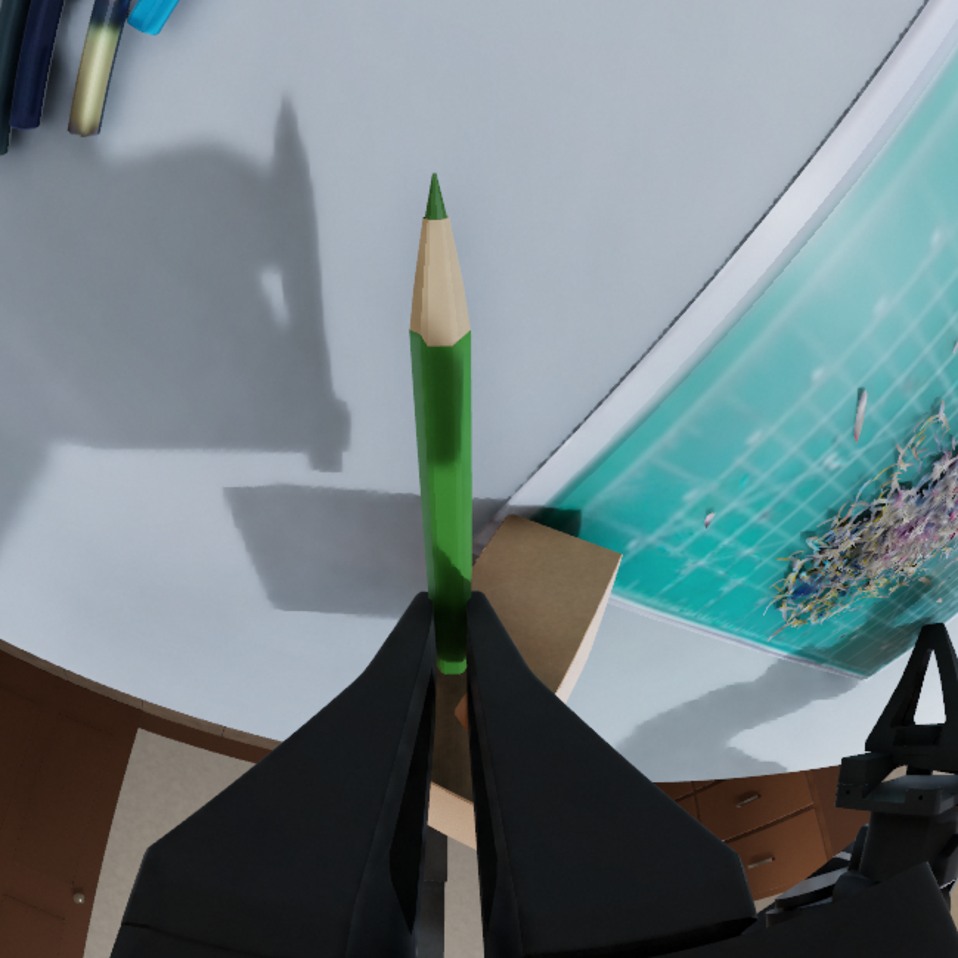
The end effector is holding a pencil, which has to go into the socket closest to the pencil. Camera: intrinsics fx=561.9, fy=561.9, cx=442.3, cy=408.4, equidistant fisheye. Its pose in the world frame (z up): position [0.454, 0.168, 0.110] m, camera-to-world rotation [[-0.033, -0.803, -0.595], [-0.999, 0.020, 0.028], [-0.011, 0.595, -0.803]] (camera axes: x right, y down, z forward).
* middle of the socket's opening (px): [480, 711]
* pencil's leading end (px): [452, 661]
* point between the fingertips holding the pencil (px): [451, 614]
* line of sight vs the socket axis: 23°
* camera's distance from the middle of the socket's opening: 12.8 cm
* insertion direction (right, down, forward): [0.03, 0.80, 0.59]
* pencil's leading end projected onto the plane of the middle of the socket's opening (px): [453, 679]
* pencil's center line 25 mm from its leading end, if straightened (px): [449, 596]
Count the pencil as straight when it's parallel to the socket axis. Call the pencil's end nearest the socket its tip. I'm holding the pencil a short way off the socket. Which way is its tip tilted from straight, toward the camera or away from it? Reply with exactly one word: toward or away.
toward
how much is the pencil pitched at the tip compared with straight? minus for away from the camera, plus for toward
+4°
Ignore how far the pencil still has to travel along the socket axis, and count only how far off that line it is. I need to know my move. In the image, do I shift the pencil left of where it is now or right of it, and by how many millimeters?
Right of it, 6.0 mm
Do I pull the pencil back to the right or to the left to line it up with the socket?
right
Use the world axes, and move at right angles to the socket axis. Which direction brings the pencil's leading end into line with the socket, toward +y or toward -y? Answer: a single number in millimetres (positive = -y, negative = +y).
5.8
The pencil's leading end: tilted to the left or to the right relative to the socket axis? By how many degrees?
0°
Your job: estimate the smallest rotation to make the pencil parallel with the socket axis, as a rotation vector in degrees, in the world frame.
[0, -4, 0]
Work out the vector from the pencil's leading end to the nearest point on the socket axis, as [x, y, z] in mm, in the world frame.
[0.0, -5.8, 8.3]
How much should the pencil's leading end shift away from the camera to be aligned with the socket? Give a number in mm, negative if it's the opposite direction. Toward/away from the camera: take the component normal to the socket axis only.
-8.2
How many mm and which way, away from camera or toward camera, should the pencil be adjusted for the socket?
8.2 mm toward the camera.
